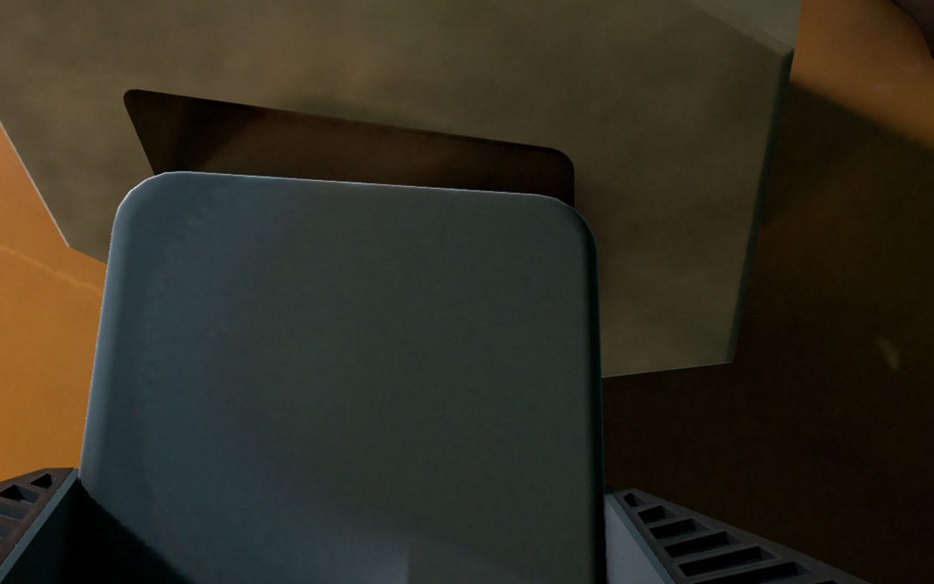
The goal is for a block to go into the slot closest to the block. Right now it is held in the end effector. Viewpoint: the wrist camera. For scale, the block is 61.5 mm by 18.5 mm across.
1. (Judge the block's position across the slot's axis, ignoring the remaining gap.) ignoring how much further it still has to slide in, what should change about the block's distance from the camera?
make it farther

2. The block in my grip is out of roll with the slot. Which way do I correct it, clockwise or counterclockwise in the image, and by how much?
Counterclockwise, by 13°.

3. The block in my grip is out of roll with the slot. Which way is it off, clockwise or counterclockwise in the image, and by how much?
Clockwise, by 13°.

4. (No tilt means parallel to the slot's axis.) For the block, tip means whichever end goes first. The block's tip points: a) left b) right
a

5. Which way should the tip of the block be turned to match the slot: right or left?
Right

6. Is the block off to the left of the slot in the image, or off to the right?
It's off to the right.

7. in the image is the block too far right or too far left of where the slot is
too far right

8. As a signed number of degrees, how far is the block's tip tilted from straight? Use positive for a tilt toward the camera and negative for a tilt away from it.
+9°

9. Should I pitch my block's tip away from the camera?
Yes.
